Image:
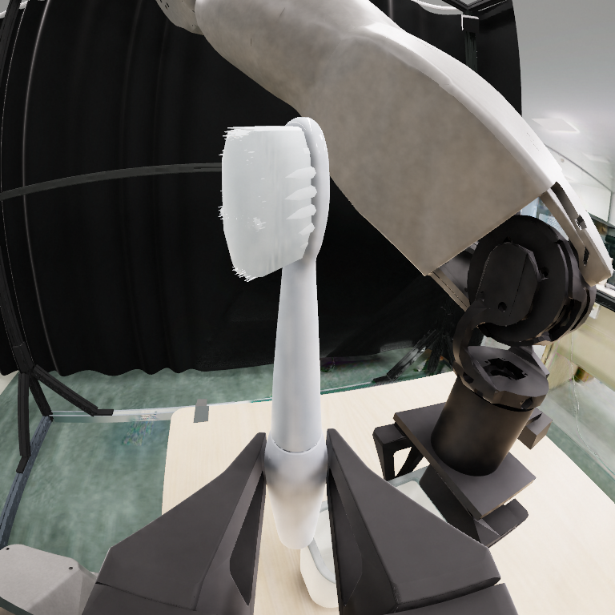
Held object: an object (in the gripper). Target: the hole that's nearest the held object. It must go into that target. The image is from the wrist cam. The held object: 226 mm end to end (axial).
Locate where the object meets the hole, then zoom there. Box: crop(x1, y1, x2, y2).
crop(190, 385, 420, 615)
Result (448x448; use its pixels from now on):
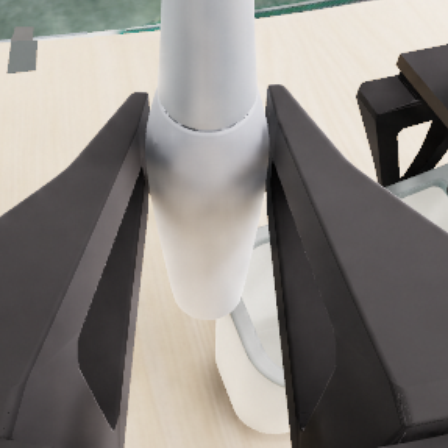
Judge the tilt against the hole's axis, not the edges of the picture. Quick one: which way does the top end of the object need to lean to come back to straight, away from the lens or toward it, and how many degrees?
Away from the lens, 12°
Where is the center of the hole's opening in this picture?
(286, 306)
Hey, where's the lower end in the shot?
(207, 290)
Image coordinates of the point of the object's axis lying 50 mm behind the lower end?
(207, 255)
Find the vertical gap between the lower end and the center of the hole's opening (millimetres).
11.2 mm
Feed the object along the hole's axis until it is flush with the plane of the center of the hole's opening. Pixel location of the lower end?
(206, 301)
